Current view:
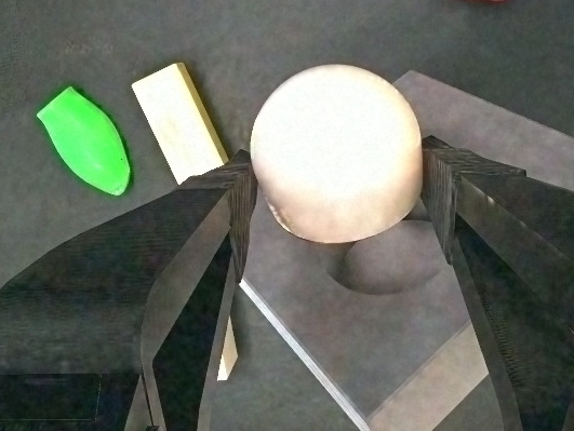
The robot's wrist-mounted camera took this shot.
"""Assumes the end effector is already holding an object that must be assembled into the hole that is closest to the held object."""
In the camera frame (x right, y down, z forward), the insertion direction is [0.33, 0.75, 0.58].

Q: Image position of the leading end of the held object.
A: (345, 190)
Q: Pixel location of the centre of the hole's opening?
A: (387, 232)
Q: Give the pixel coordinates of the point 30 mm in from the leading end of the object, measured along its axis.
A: (321, 84)
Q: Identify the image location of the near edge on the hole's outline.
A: (411, 289)
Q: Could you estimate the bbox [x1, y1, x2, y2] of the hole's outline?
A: [318, 179, 462, 295]
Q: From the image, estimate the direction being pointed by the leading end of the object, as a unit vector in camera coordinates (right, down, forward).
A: [0.22, 0.81, 0.54]
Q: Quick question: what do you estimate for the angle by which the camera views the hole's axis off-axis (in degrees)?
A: 41.8 degrees
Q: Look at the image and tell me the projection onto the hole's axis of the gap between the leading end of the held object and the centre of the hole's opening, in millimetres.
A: 29.4 mm
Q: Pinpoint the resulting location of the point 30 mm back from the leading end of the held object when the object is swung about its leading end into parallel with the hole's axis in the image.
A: (305, 93)
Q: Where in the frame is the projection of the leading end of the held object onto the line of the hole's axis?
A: (359, 157)
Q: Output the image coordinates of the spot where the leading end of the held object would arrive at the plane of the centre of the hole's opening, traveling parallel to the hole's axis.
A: (376, 264)
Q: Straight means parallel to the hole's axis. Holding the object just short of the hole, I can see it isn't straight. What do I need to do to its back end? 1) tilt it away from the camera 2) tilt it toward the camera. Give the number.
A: 2
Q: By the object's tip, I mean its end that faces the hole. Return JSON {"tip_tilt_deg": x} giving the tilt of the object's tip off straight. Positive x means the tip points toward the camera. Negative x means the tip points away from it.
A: {"tip_tilt_deg": 2.5}
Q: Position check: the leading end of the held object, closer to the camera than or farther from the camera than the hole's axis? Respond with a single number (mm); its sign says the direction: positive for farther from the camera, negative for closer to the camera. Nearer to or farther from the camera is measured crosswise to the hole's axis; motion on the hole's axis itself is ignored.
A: -9.2
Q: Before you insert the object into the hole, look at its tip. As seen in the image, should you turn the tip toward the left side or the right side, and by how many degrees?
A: The right side, 7.2 degrees
